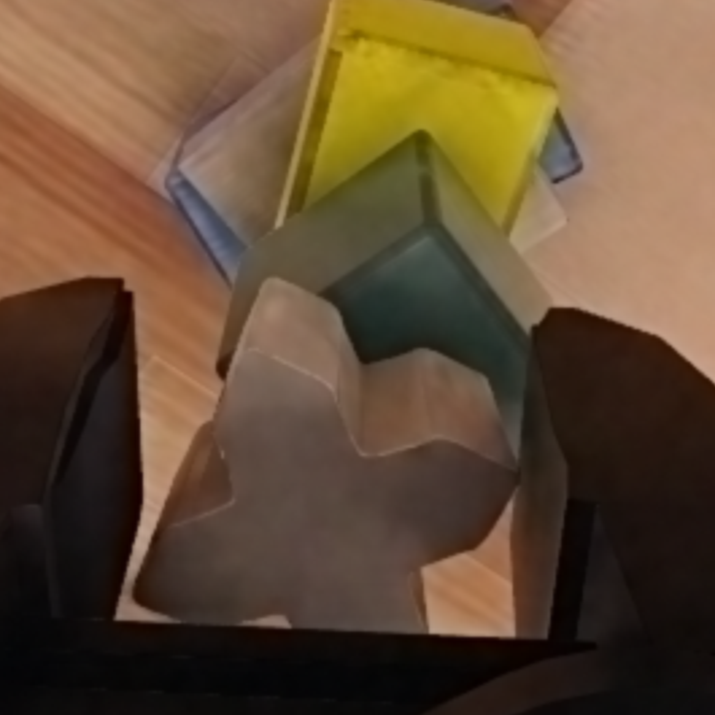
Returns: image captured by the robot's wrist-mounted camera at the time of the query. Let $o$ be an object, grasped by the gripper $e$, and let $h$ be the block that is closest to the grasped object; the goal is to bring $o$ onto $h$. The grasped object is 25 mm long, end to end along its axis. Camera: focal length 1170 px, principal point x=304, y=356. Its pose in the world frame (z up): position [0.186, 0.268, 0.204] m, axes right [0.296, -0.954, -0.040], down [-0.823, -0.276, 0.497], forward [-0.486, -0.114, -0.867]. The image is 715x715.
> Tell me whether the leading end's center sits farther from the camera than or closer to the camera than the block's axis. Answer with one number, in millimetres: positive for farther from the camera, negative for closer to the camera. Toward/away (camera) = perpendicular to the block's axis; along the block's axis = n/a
-0.3
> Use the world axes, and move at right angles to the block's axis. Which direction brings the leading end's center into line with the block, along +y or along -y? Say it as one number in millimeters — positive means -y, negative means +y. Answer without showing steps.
7.3
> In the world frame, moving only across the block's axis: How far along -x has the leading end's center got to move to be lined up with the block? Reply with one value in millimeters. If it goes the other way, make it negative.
-2.2
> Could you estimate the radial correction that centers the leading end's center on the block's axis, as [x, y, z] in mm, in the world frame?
[2.2, -7.3, 0.0]
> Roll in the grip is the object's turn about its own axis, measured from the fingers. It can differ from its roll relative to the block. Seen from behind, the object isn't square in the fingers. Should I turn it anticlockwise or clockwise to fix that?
anticlockwise
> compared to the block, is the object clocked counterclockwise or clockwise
counterclockwise
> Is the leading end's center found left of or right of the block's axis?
Left
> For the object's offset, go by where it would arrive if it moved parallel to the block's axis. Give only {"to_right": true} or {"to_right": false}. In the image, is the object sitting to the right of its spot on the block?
{"to_right": false}
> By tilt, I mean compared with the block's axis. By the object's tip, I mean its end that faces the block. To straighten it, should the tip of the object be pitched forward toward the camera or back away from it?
The tip should be pitched forward toward the camera.
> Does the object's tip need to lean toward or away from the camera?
It needs to lean toward the camera.
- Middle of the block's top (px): x=402, y=400
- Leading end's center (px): x=329, y=430
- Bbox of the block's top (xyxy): [207, 220, 595, 552]
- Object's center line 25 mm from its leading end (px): x=322, y=538
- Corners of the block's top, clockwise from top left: x=207, y=374, x=436, y=220, x=595, y=426, x=374, y=552
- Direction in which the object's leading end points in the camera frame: [0.04, -0.29, 0.96]
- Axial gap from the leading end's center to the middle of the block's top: 6.2 mm
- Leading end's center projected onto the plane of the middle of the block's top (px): x=330, y=398
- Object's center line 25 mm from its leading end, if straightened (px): x=322, y=597
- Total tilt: 13°
